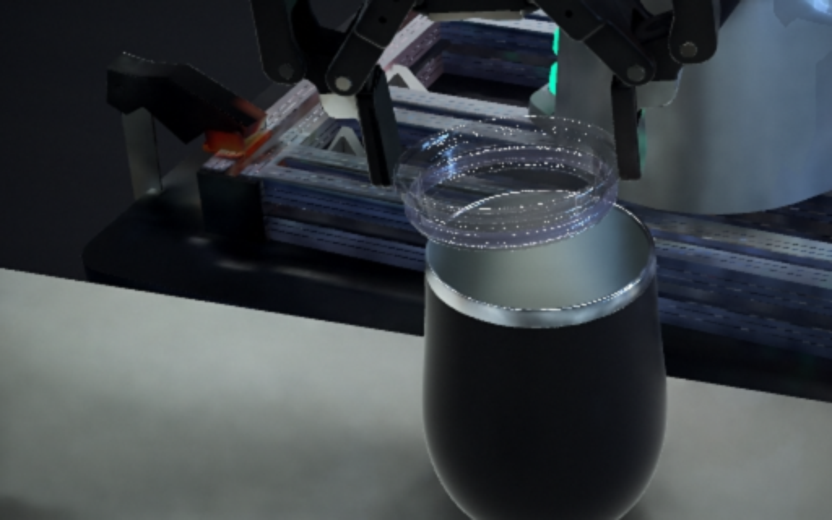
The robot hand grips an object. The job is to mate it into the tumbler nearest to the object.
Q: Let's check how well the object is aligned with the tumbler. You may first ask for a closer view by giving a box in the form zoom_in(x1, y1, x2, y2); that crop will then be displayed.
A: zoom_in(300, 0, 710, 410)
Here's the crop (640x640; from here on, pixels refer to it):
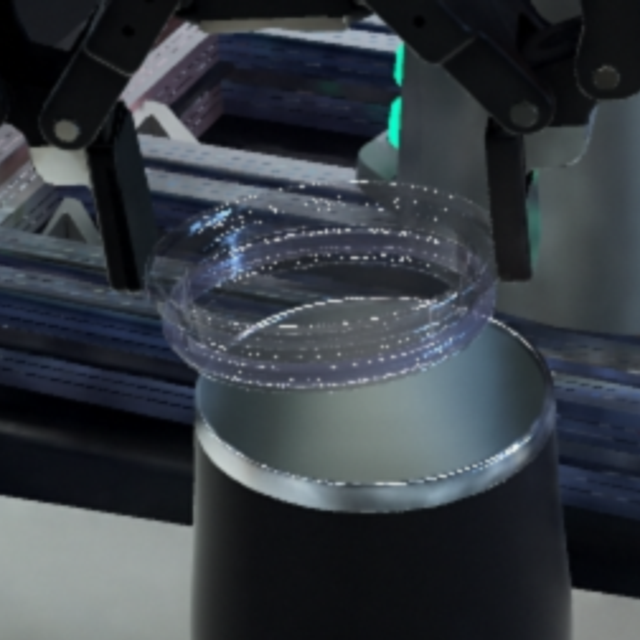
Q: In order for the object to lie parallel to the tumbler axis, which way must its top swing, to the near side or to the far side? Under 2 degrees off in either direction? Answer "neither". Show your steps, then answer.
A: If it were straight, the object would be seen about 59° from end-on
It's seen about 65° from end-on
Its top leans 65 - 59 = 6° to the far side, so its bottom points to the near side
=> Near side
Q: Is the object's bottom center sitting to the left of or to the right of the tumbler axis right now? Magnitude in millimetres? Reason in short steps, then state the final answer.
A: Bottom at x=330, y=322, tumbler at x=373, y=385
Gap along the axis ≈ 13.6 mm
Pushed straight in, it lands at x=332, y=375
Its miss has a component of 40.7 px left
Scale that way ≈ 4.56 px/mm
Offset = 40.7 / 4.56 = 8.9 mm
=> Left, 8.9 mm
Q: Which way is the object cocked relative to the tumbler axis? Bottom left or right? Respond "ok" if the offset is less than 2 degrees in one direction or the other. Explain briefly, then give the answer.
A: Bottom at x=330, y=322
10 mm back along its center line: x=326, y=281
If it were straight, that would be at x=328, y=282
The difference has a component of 2.5 px left
At about 4.63 px/mm, that's 2.5 / 4.63 = 0.5 mm
Its top leans asin(0.5 / 10) = 3° that way, so its bottom points right
=> Right
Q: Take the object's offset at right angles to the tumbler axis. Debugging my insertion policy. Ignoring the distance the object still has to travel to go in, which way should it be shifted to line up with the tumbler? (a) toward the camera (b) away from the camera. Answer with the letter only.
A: a
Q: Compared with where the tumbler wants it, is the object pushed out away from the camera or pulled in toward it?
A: Pushed out
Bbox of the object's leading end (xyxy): [172, 256, 489, 395]
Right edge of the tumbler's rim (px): x=545, y=380
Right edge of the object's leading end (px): x=489, y=309
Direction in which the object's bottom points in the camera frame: [0.11, 0.89, 0.45]
